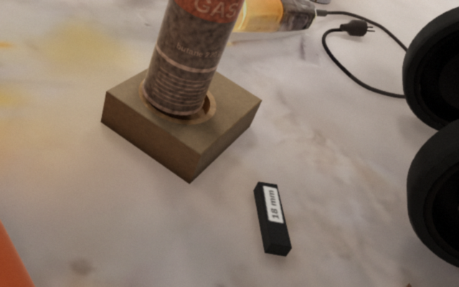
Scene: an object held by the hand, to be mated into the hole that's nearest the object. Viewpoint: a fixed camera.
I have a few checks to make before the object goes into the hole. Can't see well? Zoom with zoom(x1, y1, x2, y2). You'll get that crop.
zoom(90, 0, 300, 210)
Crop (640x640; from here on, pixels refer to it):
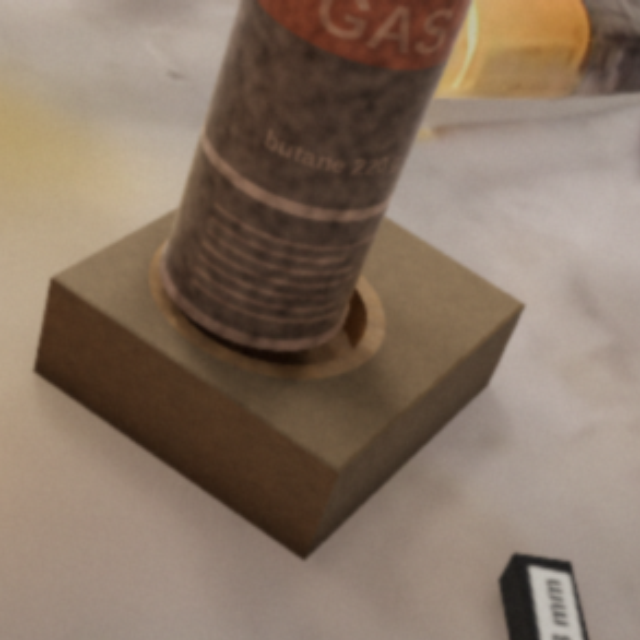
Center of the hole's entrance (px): (269, 296)
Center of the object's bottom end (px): (254, 287)
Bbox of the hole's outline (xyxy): [168, 233, 366, 364]
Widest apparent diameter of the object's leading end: 194 px
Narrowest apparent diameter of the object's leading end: 113 px
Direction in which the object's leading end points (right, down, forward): [-0.35, 0.70, 0.63]
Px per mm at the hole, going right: 2.9
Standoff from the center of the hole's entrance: 2 mm
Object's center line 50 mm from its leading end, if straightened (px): (290, 167)
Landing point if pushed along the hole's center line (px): (252, 293)

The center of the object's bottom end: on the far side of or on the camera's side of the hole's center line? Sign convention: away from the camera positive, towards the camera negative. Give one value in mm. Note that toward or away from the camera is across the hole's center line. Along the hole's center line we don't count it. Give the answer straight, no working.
-1

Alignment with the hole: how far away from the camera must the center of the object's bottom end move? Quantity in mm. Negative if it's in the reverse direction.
1

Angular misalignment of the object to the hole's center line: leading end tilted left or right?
Left

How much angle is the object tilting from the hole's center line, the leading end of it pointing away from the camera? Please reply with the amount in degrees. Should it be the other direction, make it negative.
0
